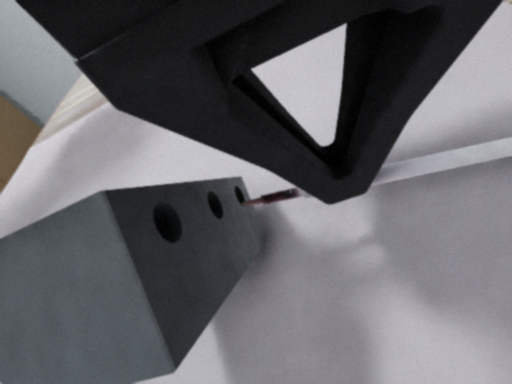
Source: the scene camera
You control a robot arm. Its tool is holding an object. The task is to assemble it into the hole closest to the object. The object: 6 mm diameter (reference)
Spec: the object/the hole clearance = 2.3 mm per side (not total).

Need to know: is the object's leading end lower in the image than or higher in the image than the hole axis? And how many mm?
3.3 mm lower

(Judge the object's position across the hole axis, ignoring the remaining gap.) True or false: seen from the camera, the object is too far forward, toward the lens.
False

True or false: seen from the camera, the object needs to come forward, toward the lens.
True

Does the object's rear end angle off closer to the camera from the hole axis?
no

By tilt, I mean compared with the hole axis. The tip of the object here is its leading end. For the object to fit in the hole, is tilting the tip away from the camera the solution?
Yes

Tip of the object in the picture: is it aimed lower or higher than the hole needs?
higher

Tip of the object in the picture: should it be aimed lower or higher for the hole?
lower
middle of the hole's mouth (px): (215, 205)
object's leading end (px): (241, 204)
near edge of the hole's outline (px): (209, 207)
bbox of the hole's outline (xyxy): [207, 190, 223, 219]
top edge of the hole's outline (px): (209, 191)
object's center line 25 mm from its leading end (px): (308, 190)
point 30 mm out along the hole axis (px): (294, 172)
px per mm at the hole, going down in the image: 2.8
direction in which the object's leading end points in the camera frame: [-0.97, 0.21, 0.09]

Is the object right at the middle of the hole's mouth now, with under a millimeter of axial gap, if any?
no
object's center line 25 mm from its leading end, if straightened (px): (305, 179)
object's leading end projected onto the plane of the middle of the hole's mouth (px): (224, 211)
